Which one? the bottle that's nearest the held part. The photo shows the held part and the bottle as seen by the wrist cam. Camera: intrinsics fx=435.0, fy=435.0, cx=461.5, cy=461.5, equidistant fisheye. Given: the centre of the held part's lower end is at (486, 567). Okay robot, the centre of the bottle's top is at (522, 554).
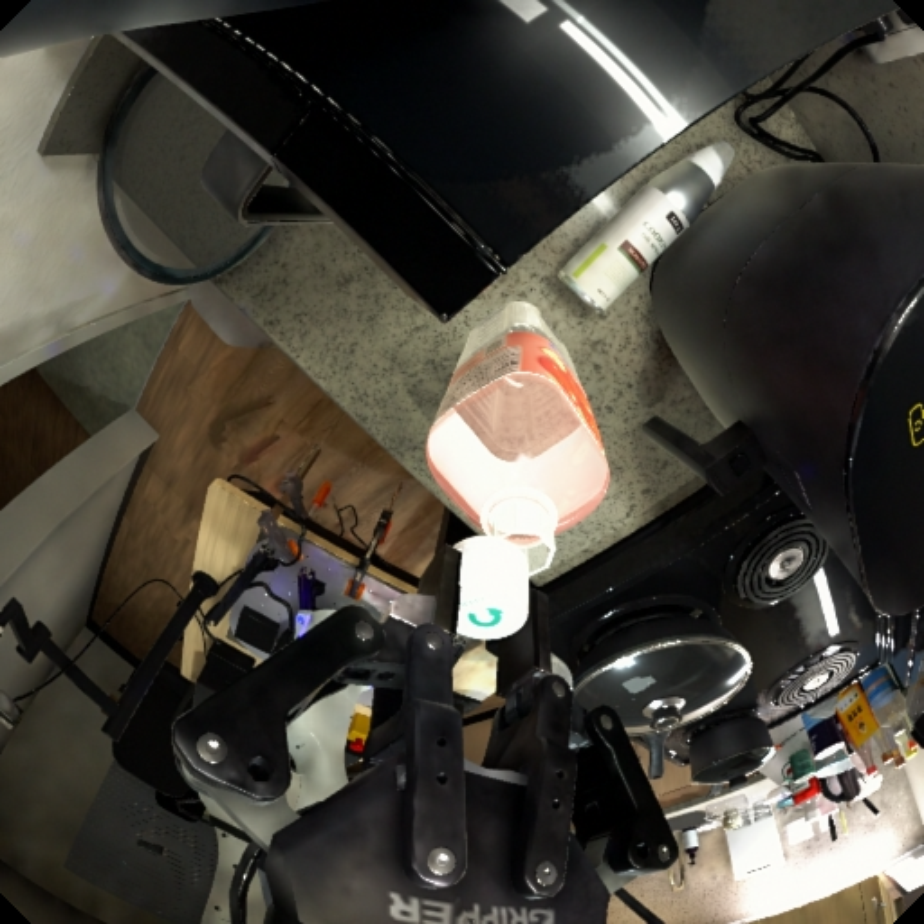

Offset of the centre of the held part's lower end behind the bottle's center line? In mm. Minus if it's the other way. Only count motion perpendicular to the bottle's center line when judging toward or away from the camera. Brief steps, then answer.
Leading end at (486, 567), bottle at (522, 554)
Gap along the axis ≈ 5.7 mm
Pushed straight on, it lands at (487, 557)
Its miss has a component of 4.2 px away from the viewer
Scale that way ≈ 1.95 px/mm
Offset = 4.2 / 1.95 = 2.2 mm
Answer: 2.2

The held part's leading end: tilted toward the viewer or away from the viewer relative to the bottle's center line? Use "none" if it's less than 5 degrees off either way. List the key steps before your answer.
If it were straight, the held part would be seen about 44° from end-on
It's seen about 43° from end-on
Its rear end leans 44 - 43 = 1° toward the viewer, so its leading end points away from the viewer
Answer: none

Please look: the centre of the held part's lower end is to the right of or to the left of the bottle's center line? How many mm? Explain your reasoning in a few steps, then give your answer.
Leading end at (486, 567), bottle at (522, 554)
Gap along the axis ≈ 5.7 mm
Pushed straight on, it lands at (487, 557)
Its miss has a component of 34.4 px to the left
Scale that way ≈ 2.64 px/mm
Offset = 34.4 / 2.64 = 13.0 mm
Answer: left, 13.0 mm

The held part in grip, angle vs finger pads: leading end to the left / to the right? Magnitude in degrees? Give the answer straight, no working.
0 degrees
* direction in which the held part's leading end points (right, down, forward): [0.10, -0.49, 0.87]
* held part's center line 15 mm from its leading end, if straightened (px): (483, 597)
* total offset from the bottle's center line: 13.2 mm
